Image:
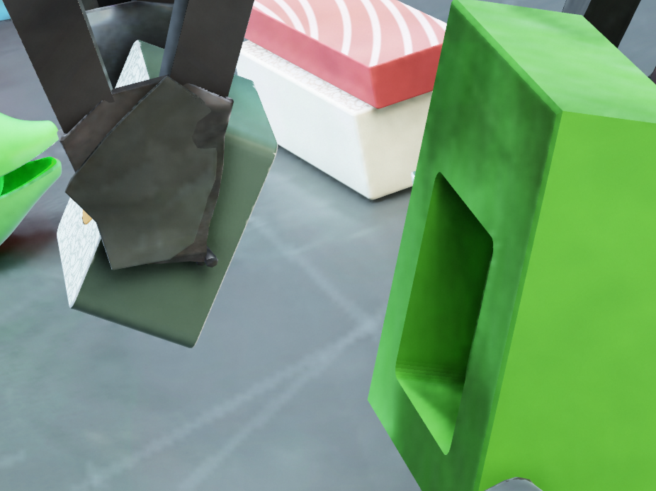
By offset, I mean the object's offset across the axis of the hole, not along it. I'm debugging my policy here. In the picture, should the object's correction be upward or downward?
Downward
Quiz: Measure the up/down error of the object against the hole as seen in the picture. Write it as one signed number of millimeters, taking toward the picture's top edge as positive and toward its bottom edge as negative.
+11.8 mm
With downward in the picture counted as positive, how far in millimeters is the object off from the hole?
-11.8 mm
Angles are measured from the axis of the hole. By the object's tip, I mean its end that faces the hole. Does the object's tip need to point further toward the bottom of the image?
No
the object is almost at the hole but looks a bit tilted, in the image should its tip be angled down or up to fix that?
its tip should be angled up.
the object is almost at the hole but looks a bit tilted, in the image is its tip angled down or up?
its tip is angled down.
